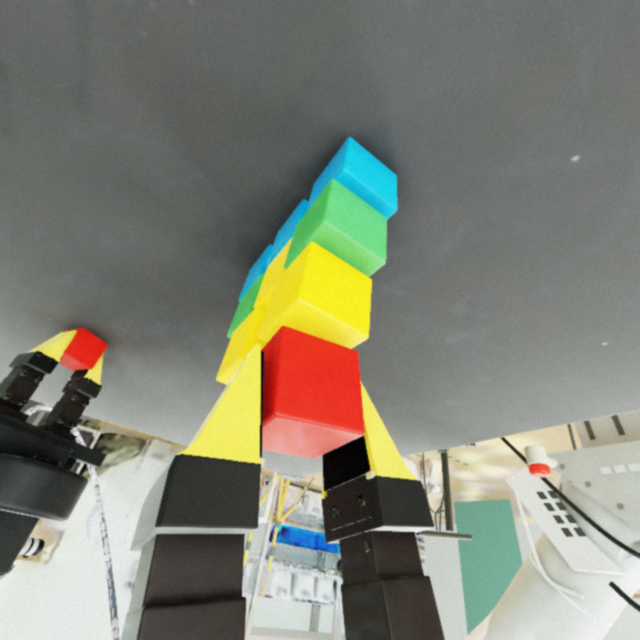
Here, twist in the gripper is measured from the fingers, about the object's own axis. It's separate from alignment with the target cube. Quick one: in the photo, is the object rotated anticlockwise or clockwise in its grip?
It's rotated anticlockwise in its grip.
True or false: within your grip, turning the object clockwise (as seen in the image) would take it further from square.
False
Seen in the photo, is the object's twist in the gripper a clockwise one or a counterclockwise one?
It's a counterclockwise twist.
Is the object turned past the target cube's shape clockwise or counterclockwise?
counterclockwise
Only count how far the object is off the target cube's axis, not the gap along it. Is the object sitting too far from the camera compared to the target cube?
Yes
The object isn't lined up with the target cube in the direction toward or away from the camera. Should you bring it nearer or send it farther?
Nearer
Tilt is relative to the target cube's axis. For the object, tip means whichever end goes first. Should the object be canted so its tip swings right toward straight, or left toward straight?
Right
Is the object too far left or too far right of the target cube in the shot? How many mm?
Left, 2 mm
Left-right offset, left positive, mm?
2 mm
